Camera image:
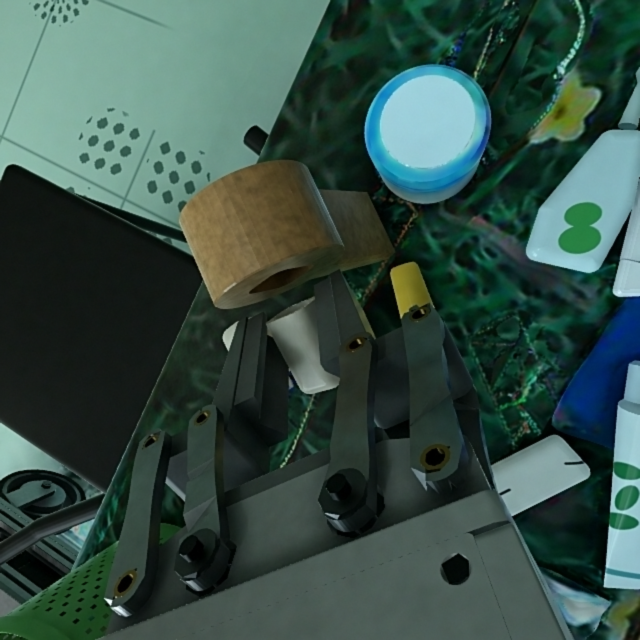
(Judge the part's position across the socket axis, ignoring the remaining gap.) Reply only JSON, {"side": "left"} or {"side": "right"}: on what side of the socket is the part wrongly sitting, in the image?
{"side": "left"}
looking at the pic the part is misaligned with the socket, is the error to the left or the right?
to the left
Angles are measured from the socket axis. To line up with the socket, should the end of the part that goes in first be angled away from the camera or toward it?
away
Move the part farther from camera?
No
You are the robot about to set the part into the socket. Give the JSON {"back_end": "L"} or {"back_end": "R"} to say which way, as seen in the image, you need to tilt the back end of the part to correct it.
{"back_end": "L"}
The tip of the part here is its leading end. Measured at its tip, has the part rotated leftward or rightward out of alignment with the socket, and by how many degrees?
Leftward, 3.8°
